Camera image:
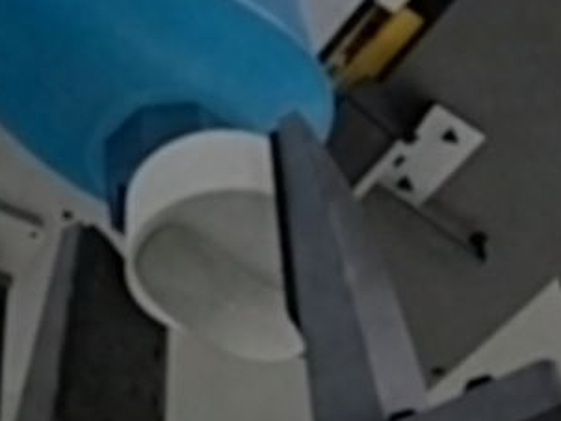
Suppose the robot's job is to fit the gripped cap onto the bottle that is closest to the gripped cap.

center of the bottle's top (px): (177, 201)
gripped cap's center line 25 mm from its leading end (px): (232, 309)
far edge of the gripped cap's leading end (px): (225, 268)
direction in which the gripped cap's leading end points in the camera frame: [-0.08, -0.60, 0.80]
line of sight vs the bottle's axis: 42 degrees
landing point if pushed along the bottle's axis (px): (216, 187)
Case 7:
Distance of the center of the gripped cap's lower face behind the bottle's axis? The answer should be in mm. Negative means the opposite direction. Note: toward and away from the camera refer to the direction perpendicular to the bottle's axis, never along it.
-2.2
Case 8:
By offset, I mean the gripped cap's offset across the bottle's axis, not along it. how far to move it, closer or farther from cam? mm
farther, 2.2 mm
